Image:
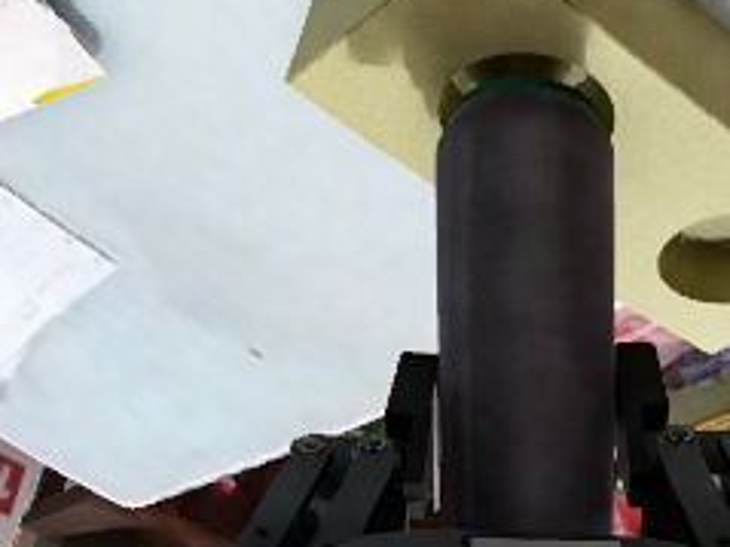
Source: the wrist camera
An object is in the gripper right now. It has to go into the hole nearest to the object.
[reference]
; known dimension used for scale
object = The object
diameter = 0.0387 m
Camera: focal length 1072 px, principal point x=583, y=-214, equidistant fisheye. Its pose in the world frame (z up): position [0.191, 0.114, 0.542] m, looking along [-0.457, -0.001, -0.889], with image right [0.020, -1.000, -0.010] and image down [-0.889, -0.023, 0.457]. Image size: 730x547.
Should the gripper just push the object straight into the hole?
No. Tilt the object's rear end 3° left and 3° toward the camera, pivoting on its leading end. Move the object 1 mm toward the camera. Then push it straight in.
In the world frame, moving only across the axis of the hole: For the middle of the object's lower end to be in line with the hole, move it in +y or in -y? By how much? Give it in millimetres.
0 mm
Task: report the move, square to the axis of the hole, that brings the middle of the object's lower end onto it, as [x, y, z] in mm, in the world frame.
[0.7, -0.2, 0.0]
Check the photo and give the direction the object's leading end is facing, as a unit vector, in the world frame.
[0.06, 0.05, -1.00]
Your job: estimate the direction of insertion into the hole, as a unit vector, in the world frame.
[0.00, 0.00, -1.00]
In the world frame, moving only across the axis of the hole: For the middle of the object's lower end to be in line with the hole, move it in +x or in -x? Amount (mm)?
1 mm +x
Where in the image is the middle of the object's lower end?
x=524, y=129
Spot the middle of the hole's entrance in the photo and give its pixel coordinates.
x=526, y=118
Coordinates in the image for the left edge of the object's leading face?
x=446, y=126
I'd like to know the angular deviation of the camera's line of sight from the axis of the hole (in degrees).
45
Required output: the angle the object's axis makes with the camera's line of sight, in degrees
49
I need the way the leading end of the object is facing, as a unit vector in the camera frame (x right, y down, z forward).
[-0.04, -0.51, 0.86]
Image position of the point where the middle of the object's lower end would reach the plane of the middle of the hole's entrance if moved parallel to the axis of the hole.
x=525, y=120
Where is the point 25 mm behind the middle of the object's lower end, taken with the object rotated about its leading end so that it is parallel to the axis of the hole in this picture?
x=518, y=214
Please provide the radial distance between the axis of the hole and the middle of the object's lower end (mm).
1
